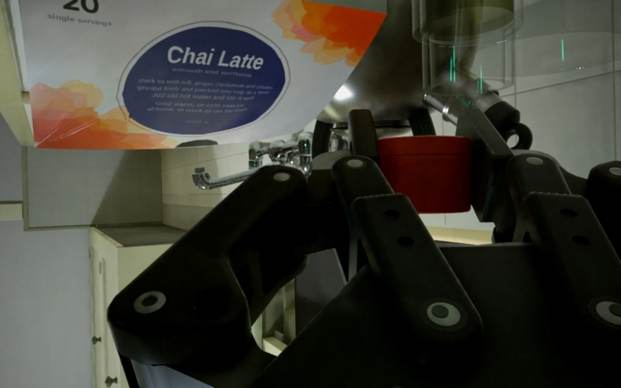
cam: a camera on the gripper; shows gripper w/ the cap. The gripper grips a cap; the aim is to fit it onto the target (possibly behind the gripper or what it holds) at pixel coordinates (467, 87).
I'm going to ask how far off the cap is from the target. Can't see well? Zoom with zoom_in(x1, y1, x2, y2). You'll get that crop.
zoom_in(290, 0, 620, 330)
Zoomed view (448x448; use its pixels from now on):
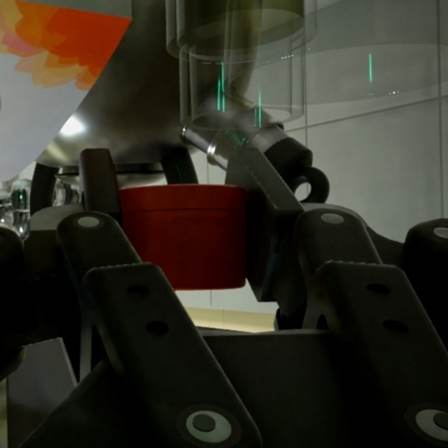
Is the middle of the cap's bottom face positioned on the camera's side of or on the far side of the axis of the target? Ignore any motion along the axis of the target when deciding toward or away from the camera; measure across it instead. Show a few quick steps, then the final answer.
Leading end at (175, 191), target at (240, 119)
Gap along the axis ≈ 14.9 mm
Pushed straight on, it lands at (174, 127)
Its miss has a component of 3.4 px away from the camera
Scale that way ≈ 0.82 px/mm
Offset = 3.4 / 0.82 = 4.1 mm
So: Far side
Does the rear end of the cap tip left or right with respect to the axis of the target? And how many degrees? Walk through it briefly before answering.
Leading end at (175, 191)
20 mm back along its center line: (175, 276)
If it were straight, that would be at (176, 276)
The difference has a component of 0.6 px left
At about 4.37 px/mm, that's 0.6 / 4.37 = 0.1 mm
Its rear end leans asin(0.1 / 20) = 0° that way
So: 0°
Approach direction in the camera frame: [-0.02, -1.00, -0.01]
